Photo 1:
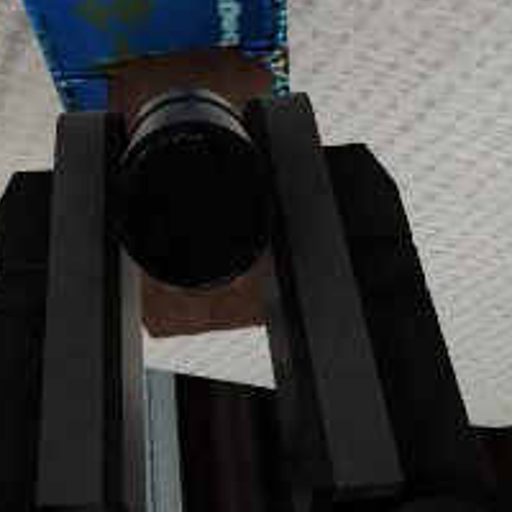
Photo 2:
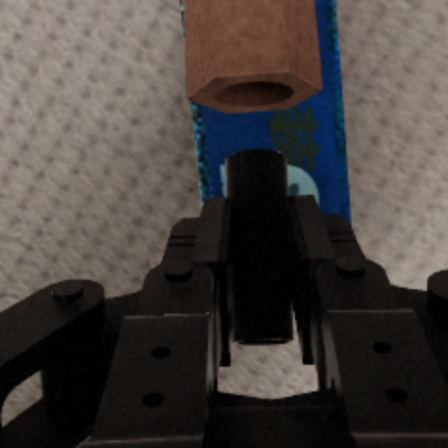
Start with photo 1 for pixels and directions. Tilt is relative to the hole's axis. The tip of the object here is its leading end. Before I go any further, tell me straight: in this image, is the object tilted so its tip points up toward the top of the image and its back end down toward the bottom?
Yes

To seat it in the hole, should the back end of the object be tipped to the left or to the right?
left

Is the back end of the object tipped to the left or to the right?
right

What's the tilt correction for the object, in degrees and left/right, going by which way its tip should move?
2° right

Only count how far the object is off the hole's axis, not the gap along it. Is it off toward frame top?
Yes

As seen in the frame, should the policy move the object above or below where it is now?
Below
